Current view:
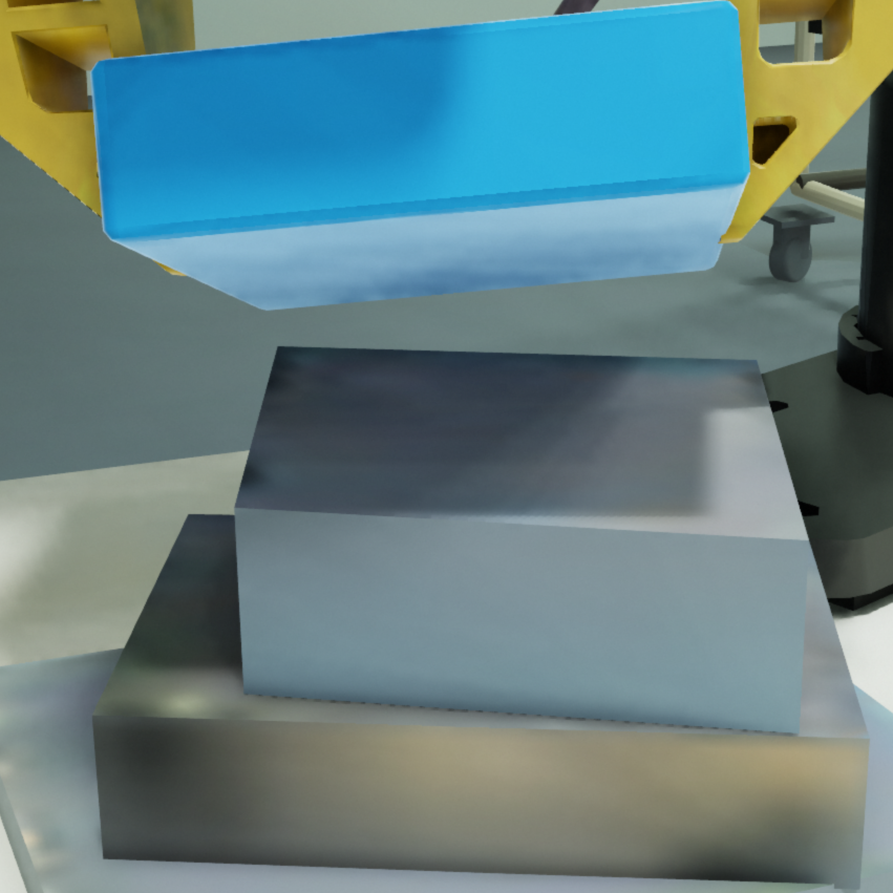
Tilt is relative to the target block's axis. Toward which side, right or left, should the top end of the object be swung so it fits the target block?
right
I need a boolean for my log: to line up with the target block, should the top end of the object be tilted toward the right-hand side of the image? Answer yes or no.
yes
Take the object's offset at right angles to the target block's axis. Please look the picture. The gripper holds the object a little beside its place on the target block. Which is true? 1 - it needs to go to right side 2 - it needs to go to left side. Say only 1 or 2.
1
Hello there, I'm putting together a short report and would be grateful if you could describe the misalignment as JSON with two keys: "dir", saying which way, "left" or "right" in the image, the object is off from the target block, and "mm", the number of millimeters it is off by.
{"dir": "left", "mm": 7}
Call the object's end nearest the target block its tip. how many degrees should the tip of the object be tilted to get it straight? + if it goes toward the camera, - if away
-19.7°
